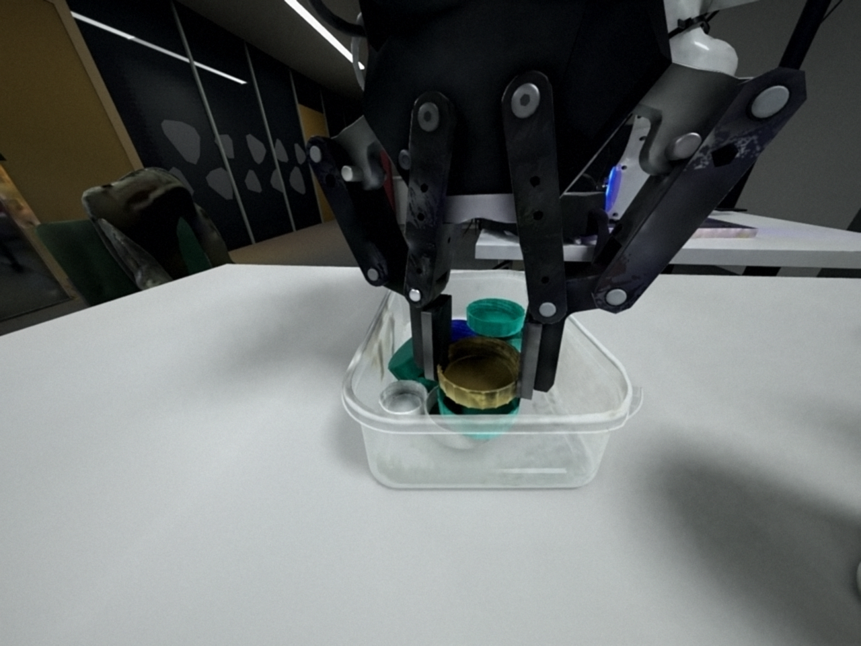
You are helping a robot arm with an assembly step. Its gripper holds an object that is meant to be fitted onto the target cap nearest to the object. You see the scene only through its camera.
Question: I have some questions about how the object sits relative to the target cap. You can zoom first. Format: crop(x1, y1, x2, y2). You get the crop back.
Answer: crop(420, 320, 560, 460)
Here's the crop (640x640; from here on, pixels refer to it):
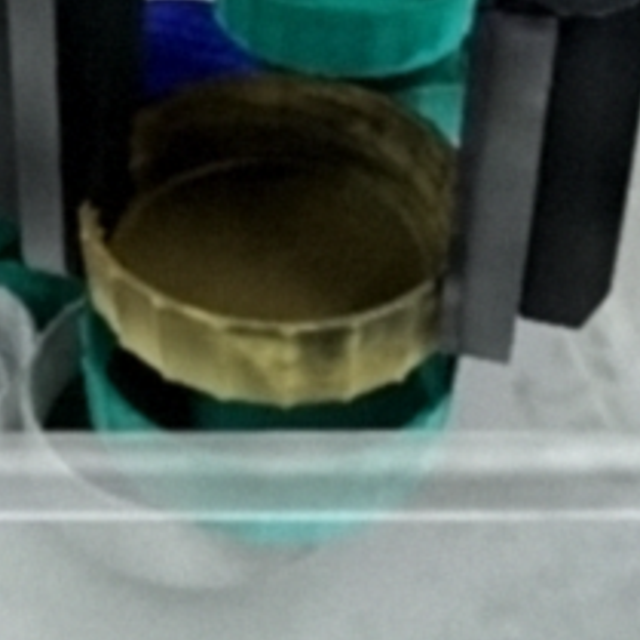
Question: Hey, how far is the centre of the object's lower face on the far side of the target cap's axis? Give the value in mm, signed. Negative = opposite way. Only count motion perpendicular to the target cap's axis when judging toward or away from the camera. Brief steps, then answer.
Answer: Lower end at [271, 264], target cap at [268, 323]
Gap along the axis ≈ 8.3 mm
Pushed straight on, it lands at [268, 324]
Its miss has a component of 0.9 px toward the camera
Scale that way ≈ 6.21 px/mm
Offset = 0.9 / 6.21 = 0.1 mm
Final answer: -0.1
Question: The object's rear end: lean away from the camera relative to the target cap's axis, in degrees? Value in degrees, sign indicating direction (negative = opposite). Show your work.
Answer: Lower end at [271, 264]
10 mm back along its center line: [272, 192]
If it were straight, that would be at [275, 187]
The difference has a component of 4.6 px toward the camera
At about 5.73 px/mm, that's 4.6 / 5.73 = 0.8 mm
Its rear end leans asin(0.8 / 10) = 5° that way, so its lower end points away from the camera
Final answer: -5
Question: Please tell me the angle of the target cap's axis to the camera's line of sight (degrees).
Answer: 49
